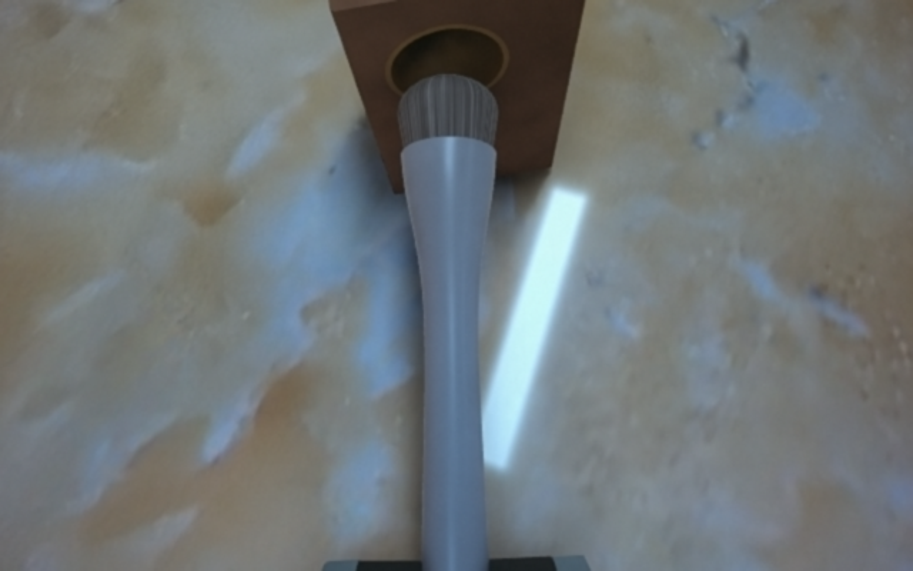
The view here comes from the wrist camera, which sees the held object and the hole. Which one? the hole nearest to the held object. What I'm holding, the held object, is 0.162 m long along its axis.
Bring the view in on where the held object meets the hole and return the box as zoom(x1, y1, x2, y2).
zoom(170, 0, 740, 570)
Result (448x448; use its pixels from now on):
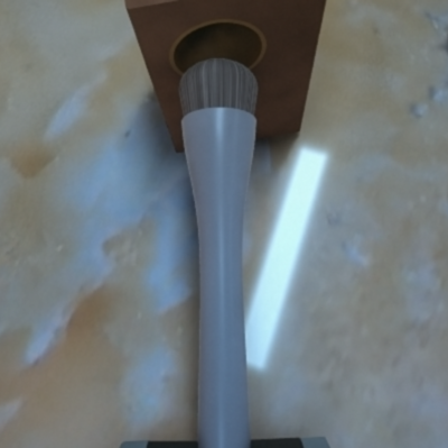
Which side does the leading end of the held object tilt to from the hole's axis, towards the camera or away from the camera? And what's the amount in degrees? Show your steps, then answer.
If it were straight, the held object would be seen about 50° from end-on
It's seen about 60° from end-on
Its tail end leans 60 - 50 = 10° away from the camera, so its leading end points towards the camera
Answer: 10° towards
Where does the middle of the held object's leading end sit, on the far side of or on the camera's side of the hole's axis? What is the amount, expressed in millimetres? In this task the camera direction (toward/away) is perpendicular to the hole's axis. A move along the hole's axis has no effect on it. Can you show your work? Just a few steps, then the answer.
Leading end at (217, 64), hole at (218, 53)
Gap along the axis ≈ 0.7 mm
Pushed straight in, it lands at (217, 61)
Its miss has a component of 7.7 px away from the camera
Scale that way ≈ 3.26 px/mm
Offset = 7.7 / 3.26 = 2.4 mm
Answer: 2.4 mm to the far side
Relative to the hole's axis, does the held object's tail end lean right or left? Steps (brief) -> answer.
Leading end at (217, 64)
50 mm back along its center line: (221, 298)
If it were straight, that would be at (261, 290)
The difference has a component of 42.9 px left
At about 5.3 px/mm, that's 42.9 / 5.3 = 8.1 mm
Its tail end leans asin(8.1 / 50) = 9° that way, so its leading end points right
Answer: Left
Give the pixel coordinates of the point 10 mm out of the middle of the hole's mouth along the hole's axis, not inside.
(225, 92)
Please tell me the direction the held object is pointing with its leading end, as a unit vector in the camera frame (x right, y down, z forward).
[-0.02, -0.99, 0.16]
